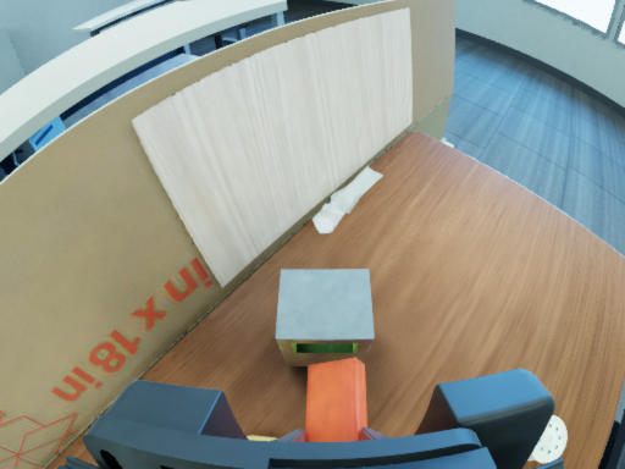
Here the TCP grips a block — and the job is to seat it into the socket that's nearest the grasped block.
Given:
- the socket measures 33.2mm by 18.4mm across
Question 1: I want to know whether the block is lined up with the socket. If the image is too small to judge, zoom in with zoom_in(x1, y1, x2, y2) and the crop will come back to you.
zoom_in(230, 309, 390, 469)
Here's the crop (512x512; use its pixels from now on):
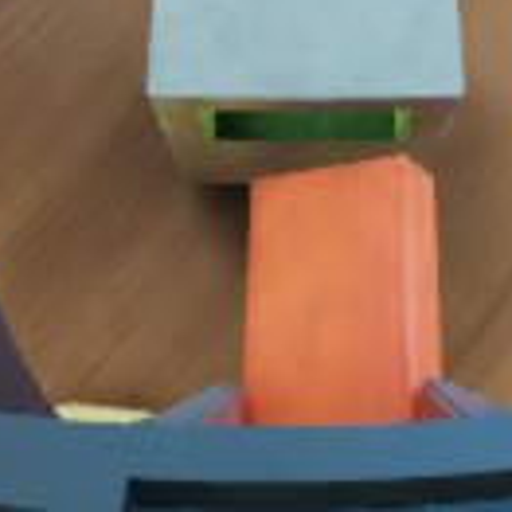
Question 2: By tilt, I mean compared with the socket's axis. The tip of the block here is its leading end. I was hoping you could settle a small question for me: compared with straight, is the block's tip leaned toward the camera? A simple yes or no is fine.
No
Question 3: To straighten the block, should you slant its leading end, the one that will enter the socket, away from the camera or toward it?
toward
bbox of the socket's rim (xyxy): [204, 109, 405, 139]
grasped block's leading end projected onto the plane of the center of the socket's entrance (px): (341, 126)
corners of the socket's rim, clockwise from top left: (204, 109), (405, 109), (396, 139), (213, 139)
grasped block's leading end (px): (342, 178)
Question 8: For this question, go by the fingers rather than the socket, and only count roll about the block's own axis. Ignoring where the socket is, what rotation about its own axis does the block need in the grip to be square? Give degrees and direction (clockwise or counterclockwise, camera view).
26° clockwise
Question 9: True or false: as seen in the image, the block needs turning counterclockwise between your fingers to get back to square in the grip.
False
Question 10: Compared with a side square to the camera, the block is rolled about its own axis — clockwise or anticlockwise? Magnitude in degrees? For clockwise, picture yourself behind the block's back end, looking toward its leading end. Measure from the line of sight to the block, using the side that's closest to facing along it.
26° anticlockwise
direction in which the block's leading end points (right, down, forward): [0.03, -0.73, 0.68]
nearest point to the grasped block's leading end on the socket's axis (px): (304, 178)
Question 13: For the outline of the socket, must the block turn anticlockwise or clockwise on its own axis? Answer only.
clockwise
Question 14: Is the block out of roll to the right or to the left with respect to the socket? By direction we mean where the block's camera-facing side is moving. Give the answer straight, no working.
left
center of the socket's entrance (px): (304, 126)
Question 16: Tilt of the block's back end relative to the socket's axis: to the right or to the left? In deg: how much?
0°
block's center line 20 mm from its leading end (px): (342, 290)
